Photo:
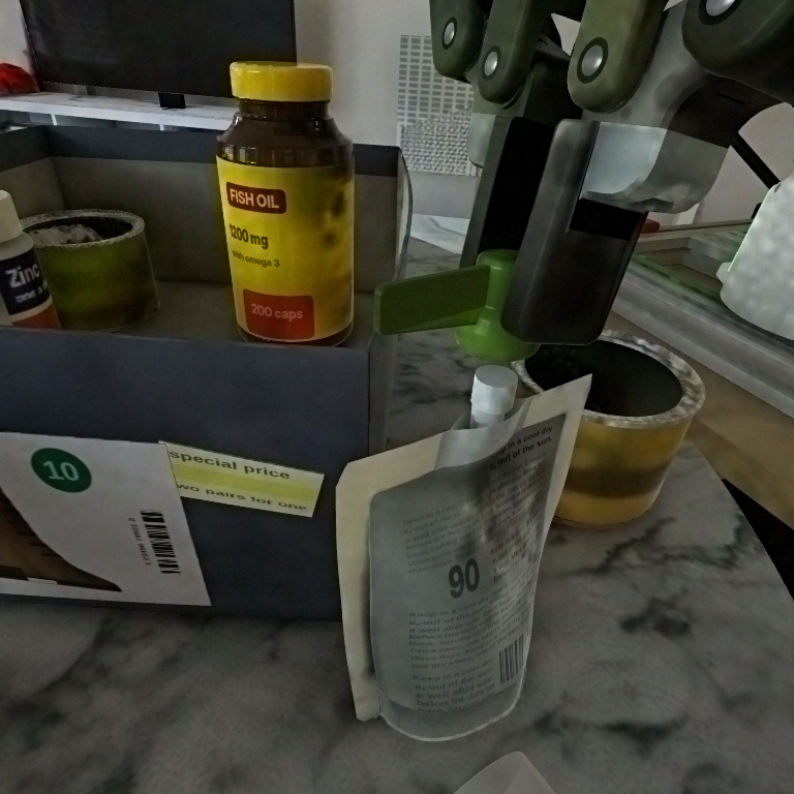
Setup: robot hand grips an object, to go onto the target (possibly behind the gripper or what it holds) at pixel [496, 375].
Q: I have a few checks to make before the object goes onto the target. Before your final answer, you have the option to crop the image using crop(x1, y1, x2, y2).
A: crop(390, 210, 610, 430)
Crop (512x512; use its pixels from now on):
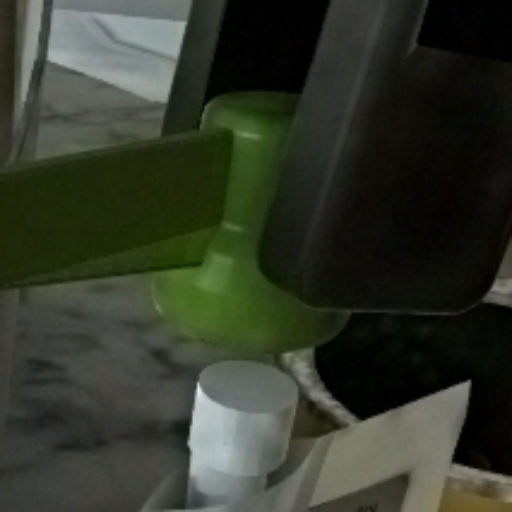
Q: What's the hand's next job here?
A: Tilt the object's tail end 5° to the near side, pivoting on its lower end. Shift the object 1 mm right and 2 mm to the far side. Then guide it straight on.
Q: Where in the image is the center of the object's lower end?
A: (246, 325)
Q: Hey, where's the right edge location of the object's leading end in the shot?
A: (339, 338)
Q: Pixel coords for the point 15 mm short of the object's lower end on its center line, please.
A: (270, 167)
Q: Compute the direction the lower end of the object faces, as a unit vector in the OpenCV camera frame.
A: [-0.05, 0.87, 0.49]
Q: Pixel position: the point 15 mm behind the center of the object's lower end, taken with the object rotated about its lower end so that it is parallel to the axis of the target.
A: (273, 172)
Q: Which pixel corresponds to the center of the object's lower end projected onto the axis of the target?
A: (260, 318)
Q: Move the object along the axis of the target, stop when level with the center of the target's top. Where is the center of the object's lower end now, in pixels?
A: (234, 392)
